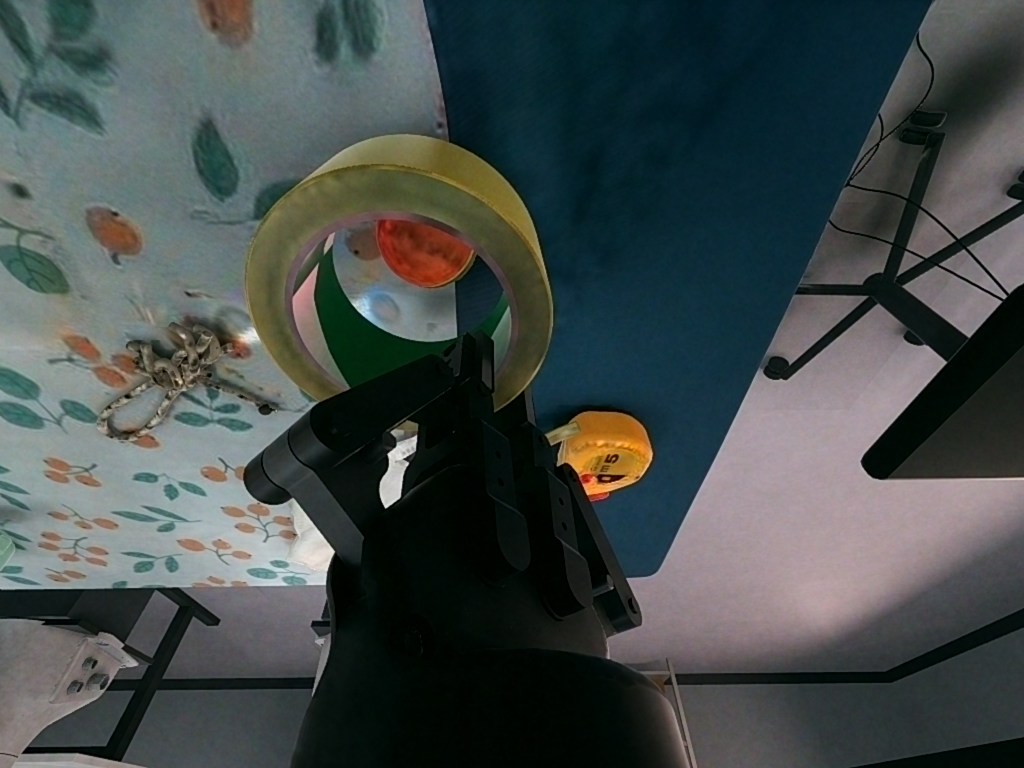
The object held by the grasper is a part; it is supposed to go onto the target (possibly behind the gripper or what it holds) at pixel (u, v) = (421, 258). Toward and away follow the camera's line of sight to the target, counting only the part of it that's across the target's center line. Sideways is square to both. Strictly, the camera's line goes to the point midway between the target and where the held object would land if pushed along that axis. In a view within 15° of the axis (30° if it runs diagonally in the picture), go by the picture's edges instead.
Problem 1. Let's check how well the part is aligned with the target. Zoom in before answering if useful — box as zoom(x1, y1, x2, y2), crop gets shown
zoom(150, 90, 560, 500)
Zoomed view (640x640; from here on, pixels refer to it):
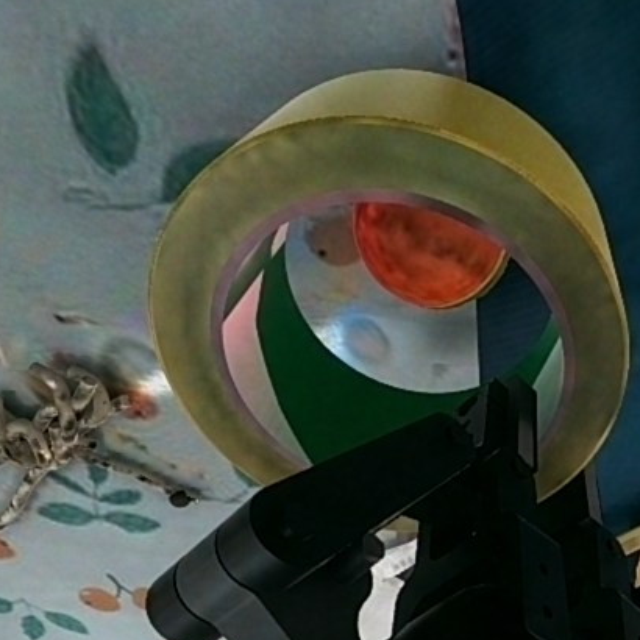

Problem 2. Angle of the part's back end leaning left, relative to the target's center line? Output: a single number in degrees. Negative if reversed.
-0.4

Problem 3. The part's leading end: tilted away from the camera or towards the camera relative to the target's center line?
Away

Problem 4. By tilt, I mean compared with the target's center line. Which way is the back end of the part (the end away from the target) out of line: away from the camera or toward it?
Toward it

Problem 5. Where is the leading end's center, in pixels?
[424, 281]

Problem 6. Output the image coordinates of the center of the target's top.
[423, 263]

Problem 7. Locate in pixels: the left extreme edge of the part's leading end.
[227, 210]

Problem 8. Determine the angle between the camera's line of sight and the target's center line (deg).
28.7°

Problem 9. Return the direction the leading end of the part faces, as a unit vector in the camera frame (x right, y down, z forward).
[-0.04, -0.63, 0.78]

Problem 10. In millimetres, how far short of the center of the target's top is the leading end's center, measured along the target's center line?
6 mm

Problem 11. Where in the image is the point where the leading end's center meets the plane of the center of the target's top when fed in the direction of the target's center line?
[427, 270]
